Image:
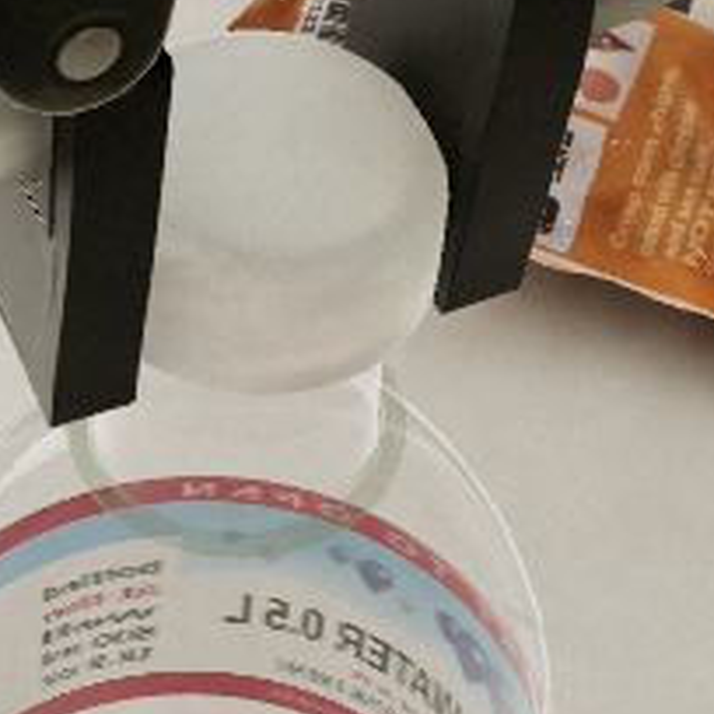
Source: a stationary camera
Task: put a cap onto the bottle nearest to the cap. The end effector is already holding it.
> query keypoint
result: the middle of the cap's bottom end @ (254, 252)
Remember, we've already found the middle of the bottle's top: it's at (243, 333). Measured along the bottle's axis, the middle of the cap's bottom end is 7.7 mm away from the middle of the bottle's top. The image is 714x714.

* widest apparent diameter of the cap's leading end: 368 px
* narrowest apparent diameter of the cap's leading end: 278 px
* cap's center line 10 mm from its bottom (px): (265, 166)
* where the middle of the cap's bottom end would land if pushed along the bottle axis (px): (249, 318)
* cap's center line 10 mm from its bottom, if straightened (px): (261, 162)

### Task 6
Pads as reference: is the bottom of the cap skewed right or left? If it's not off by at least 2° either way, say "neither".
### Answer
neither

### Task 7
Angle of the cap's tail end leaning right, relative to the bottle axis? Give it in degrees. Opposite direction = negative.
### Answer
1.7

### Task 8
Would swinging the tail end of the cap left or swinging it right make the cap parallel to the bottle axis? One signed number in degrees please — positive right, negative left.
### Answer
-1.7

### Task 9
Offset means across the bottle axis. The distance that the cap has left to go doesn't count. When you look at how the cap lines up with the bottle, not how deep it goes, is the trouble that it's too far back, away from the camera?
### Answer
Yes
